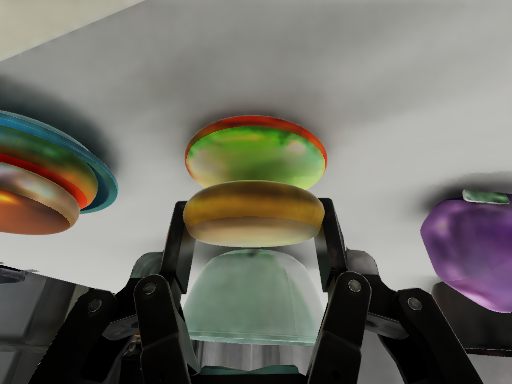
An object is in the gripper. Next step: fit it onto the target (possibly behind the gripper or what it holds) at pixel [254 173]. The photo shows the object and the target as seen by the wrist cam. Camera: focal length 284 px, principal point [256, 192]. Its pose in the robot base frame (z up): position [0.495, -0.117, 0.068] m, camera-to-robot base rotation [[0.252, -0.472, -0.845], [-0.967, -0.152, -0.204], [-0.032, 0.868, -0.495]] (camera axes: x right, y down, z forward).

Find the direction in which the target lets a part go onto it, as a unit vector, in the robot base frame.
[0.00, 0.00, -1.00]
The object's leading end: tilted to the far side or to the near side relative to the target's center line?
Near side
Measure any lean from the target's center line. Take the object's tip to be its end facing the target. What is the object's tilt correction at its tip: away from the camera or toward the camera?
The tip needs 8° away from the camera.
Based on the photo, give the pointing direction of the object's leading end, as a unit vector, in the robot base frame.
[0.14, 0.06, -0.99]
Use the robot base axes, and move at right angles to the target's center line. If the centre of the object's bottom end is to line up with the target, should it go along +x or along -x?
-x
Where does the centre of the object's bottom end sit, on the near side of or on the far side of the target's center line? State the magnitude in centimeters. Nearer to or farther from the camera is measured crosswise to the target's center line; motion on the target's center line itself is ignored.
Near side, 0.5 cm
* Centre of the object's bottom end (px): [255, 199]
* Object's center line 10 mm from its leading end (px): [255, 219]
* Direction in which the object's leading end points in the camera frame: [0.01, -0.93, 0.36]
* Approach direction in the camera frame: [0.03, -0.87, 0.50]
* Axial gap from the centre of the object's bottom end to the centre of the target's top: 1.8 cm
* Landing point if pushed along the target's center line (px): [256, 168]
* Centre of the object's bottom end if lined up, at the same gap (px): [252, 204]
